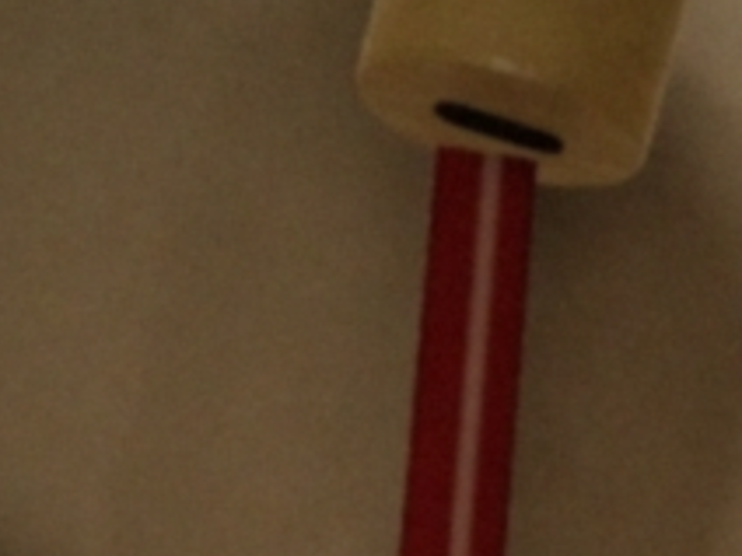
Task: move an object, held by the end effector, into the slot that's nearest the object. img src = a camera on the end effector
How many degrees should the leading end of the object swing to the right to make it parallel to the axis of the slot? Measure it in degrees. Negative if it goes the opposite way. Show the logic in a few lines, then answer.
Leading end at (486, 158)
20 mm back along its center line: (457, 493)
If it were straight, that would be at (398, 487)
The difference has a component of 57.7 px to the right
At about 17.27 px/mm, that's 57.7 / 17.27 = 3.3 mm
Its back end leans asin(3.3 / 20) = 9° that way, so its leading end points to the left
Answer: 9

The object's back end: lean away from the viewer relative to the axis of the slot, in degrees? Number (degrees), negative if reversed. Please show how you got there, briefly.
If it were straight, the object would be seen about 73° from end-on
It's seen about 65° from end-on
Its back end leans 73 - 65 = 8° toward the viewer, so its leading end points away from the viewer
Answer: -8

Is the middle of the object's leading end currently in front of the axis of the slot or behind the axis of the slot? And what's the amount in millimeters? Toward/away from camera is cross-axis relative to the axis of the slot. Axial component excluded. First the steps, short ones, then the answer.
Leading end at (486, 158), slot at (499, 128)
Gap along the axis ≈ 3.1 mm
Pushed straight in, it lands at (500, 106)
Its miss has a component of 20.9 px toward the viewer
Scale that way ≈ 5.74 px/mm
Offset = 20.9 / 5.74 = 3.6 mm
Answer: in front, 3.6 mm

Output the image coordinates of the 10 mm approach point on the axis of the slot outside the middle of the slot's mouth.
(456, 286)

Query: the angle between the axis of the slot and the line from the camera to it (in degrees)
72°
